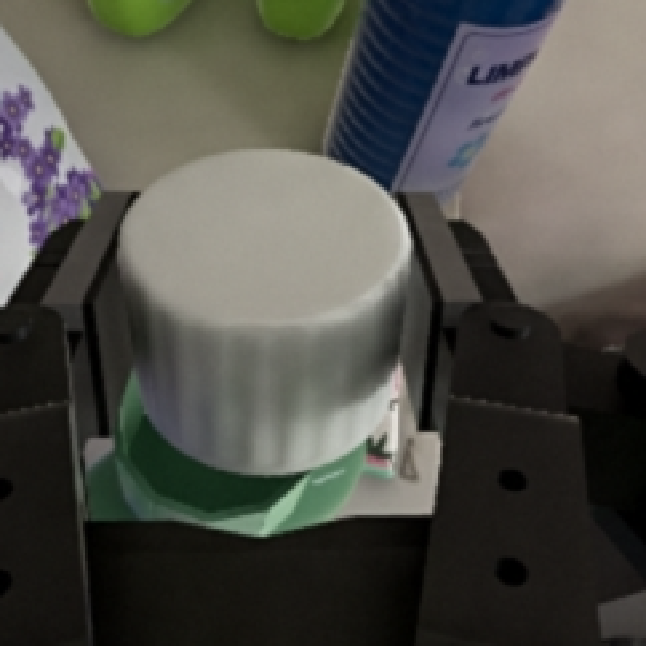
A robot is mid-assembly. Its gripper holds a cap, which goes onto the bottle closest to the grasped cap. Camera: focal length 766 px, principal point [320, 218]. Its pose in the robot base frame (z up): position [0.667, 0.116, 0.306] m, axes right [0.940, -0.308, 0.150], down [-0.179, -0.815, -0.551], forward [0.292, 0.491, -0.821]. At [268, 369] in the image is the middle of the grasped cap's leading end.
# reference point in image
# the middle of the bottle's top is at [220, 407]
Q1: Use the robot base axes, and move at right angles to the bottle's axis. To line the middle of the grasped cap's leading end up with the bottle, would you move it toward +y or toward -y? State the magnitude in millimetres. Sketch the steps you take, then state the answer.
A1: Move to the right ≈ -6.9 mm, along [0.91, -0.42, 0.00]
Move further from the camera ≈ -5.8 mm, along [0.42, 0.91, 0.00]
y: -6.9 × -0.42 + -5.8 × 0.91 = -2.4 mm
=> -y, 2.4 mm
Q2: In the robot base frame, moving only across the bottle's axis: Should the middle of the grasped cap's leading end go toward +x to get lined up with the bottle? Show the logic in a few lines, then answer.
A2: Move to the right ≈ -6.9 mm, along [0.91, -0.42, 0.00]
Move further from the camera ≈ -5.8 mm, along [0.42, 0.91, 0.00]
x: -6.9 × 0.91 + -5.8 × 0.42 = -8.7 mm
=> no
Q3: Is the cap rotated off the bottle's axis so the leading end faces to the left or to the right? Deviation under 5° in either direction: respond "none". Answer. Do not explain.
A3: right
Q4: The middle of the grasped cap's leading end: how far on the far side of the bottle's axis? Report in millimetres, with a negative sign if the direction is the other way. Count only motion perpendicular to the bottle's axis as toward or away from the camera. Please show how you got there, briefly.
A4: Leading end at [268, 369], bottle at [220, 407]
Gap along the axis ≈ 6.2 mm
Pushed straight on, it lands at [264, 383]
Its miss has a component of 31.6 px further from the camera
Scale that way ≈ 5.48 px/mm
Offset = 31.6 / 5.48 = 5.8 mm
=> 5.8
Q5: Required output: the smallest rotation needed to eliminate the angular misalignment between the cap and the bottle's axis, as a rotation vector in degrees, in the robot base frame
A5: [18, 0, 0]
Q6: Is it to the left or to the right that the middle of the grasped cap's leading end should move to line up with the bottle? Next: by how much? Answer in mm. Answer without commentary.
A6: left, 6.9 mm
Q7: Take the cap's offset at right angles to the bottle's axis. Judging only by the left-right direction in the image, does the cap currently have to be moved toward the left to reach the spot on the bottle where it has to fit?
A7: Yes
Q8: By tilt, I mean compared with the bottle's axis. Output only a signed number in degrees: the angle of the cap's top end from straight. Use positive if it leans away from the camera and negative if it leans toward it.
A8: 16
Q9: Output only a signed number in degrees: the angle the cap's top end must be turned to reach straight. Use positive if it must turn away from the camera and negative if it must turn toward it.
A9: -16
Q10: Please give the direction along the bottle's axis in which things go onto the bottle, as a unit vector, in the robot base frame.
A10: [0.00, 0.00, -1.00]
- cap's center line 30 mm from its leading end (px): [268, 237]
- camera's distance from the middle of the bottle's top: 13.7 cm
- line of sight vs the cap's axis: 39°
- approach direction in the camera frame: [-0.15, 0.55, 0.82]
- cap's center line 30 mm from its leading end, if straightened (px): [288, 285]
